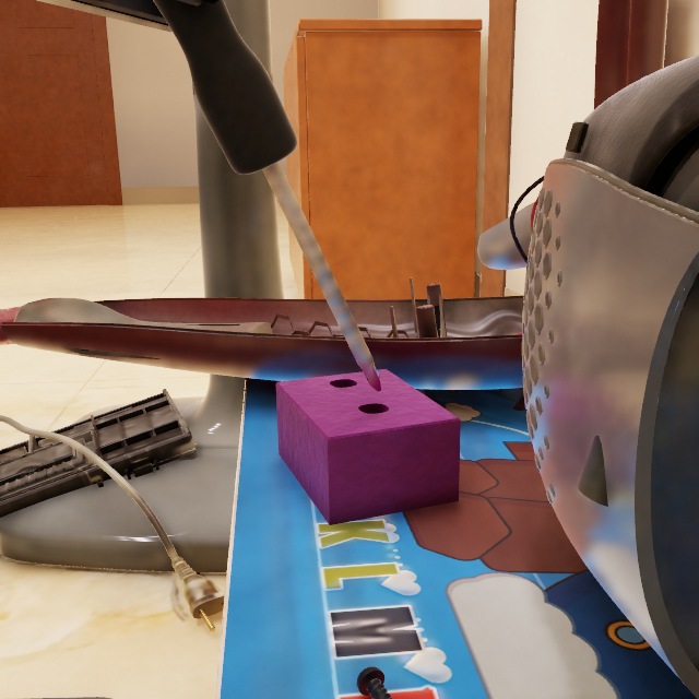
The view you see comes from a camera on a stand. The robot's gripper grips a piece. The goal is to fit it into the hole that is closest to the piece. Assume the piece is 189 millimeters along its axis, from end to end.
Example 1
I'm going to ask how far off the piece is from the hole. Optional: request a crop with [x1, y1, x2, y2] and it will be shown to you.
[320, 290, 460, 430]
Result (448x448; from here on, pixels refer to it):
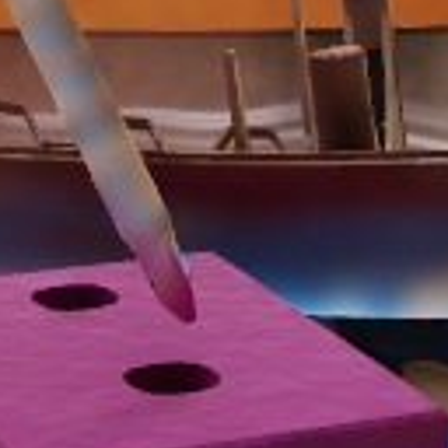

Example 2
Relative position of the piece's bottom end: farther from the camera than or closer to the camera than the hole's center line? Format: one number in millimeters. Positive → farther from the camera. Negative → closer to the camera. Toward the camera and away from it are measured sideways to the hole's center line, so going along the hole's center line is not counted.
1

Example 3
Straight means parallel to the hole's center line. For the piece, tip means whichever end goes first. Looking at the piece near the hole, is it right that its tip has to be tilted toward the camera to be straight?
Yes

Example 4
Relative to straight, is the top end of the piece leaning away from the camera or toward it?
It leans 11 degrees toward the camera.

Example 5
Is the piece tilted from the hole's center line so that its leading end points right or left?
Right

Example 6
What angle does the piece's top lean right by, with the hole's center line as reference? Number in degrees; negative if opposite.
-23

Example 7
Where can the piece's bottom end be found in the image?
(191, 320)

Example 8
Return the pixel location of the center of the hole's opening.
(172, 378)

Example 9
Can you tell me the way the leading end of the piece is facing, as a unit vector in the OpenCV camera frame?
[0.41, 0.82, 0.39]

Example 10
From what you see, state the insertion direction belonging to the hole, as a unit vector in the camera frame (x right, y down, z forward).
[0.02, 0.97, 0.26]

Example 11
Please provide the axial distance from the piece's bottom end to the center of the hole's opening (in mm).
5 mm

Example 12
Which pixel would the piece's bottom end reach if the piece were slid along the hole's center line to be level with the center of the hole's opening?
(191, 375)
